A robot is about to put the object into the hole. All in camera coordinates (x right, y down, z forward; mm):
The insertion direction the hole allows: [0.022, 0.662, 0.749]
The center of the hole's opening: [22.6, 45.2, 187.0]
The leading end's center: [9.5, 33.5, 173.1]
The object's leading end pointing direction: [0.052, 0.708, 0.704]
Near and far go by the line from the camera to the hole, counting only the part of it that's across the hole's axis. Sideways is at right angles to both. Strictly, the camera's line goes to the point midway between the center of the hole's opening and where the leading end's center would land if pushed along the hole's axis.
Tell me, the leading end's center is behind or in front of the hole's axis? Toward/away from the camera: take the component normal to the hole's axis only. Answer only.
In front
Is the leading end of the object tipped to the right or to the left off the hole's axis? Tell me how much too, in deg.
2 degrees right
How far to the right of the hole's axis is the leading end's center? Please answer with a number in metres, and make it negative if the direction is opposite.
-0.0125
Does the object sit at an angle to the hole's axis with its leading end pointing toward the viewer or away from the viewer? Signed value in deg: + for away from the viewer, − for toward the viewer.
-3
